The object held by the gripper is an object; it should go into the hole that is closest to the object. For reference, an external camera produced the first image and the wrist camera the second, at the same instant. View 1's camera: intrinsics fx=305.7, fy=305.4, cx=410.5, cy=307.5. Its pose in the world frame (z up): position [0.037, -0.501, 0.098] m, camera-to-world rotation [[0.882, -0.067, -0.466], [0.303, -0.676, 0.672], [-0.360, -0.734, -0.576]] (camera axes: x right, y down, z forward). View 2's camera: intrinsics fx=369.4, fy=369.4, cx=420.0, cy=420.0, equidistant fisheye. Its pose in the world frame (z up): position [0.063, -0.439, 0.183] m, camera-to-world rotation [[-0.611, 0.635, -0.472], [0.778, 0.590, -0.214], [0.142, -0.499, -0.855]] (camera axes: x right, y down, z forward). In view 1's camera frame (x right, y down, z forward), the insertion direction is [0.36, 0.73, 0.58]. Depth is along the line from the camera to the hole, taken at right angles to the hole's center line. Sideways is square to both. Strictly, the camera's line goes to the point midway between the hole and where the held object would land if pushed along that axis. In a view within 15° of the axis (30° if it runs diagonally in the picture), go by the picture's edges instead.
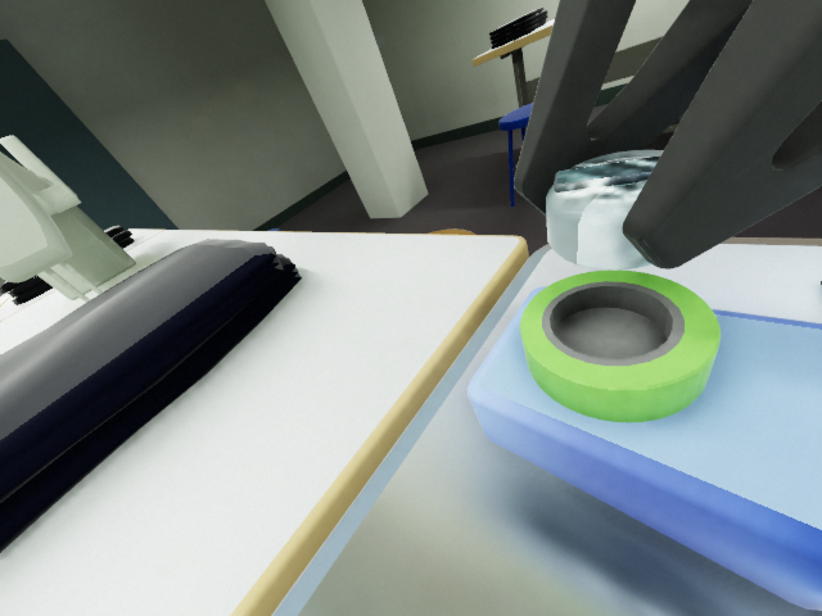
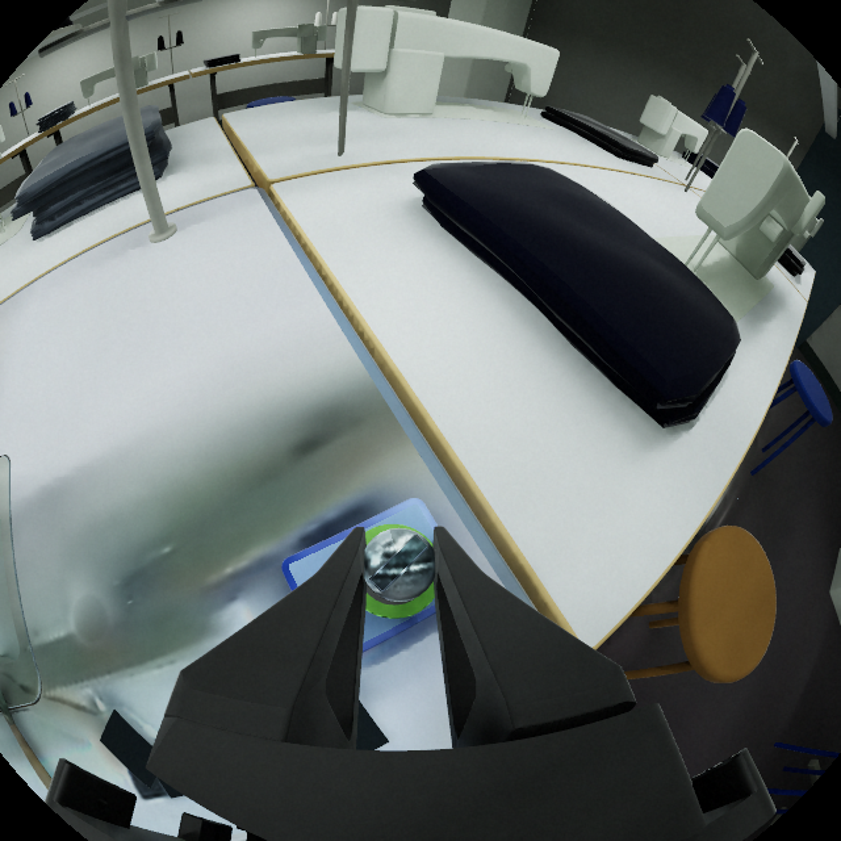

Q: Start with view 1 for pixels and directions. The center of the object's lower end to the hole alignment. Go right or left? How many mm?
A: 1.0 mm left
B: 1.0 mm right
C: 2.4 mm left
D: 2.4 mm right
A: A

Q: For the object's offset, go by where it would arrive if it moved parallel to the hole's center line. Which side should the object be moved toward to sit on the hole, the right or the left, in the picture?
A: left

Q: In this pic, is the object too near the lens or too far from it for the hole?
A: Too far

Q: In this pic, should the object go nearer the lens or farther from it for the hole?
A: Nearer

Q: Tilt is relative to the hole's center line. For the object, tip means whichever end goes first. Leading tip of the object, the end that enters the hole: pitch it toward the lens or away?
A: Toward the lens

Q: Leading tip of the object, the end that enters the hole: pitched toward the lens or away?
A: Away
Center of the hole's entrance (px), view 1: x=605, y=318
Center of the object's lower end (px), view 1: x=613, y=232
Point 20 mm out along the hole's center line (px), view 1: x=606, y=244
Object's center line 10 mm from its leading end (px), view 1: x=619, y=182
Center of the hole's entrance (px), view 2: x=394, y=570
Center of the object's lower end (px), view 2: x=399, y=567
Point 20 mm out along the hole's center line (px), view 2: x=398, y=563
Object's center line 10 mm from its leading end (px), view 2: x=399, y=563
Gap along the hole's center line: 21.6 mm
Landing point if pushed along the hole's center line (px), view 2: x=394, y=574
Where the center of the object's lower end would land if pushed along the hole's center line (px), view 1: x=611, y=314
